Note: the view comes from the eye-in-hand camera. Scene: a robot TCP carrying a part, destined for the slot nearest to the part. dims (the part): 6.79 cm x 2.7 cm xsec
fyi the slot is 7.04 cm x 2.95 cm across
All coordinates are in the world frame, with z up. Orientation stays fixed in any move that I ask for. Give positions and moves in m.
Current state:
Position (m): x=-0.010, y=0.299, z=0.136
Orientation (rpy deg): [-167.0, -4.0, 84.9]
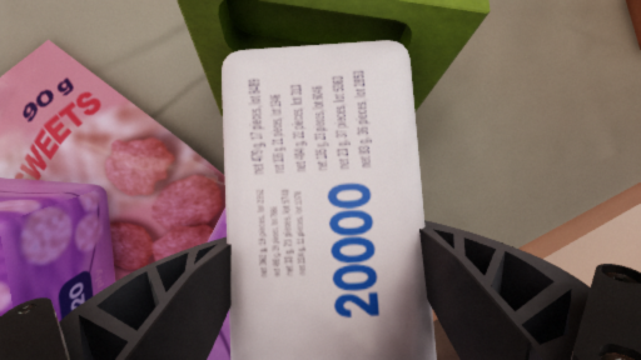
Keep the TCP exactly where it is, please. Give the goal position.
x=-0.010, y=0.299, z=0.136
